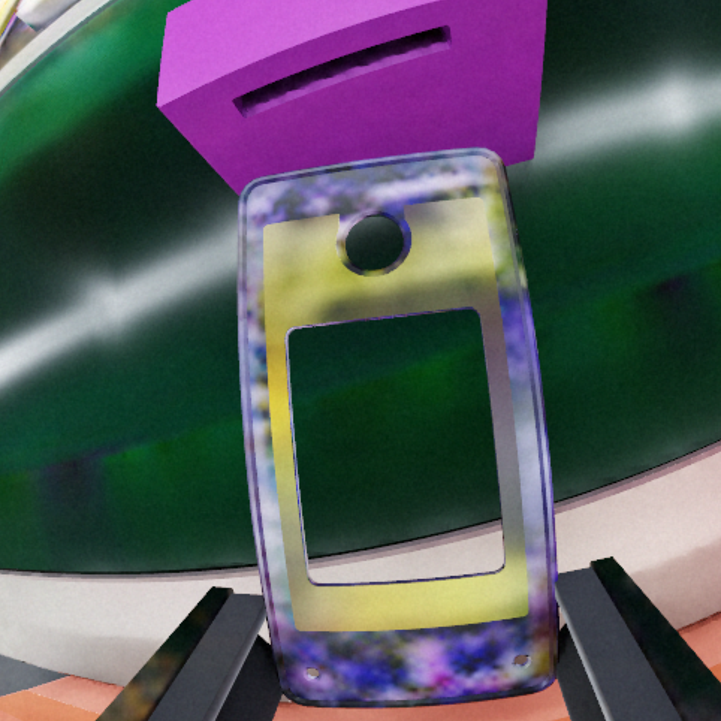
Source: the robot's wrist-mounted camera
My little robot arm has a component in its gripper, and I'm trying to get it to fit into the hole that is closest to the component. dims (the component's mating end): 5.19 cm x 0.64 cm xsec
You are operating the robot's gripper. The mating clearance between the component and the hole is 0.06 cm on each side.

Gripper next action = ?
Tilt the component's rear end 9.5 degrees right and 6.4 degrees towards the camera, pivoting on its leading end. Twist it 5.2 degrees counterclockwise, as seen from its rear end. Then push it straight in.

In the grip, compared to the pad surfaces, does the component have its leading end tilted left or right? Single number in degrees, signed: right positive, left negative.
0.1
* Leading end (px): (368, 165)
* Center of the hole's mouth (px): (341, 69)
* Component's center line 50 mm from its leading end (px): (393, 429)
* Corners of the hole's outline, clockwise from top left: (230, 100), (449, 24), (452, 47), (244, 119)
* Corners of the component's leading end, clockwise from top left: (244, 177), (493, 144), (490, 160), (255, 191)
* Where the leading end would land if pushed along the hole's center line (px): (340, 70)
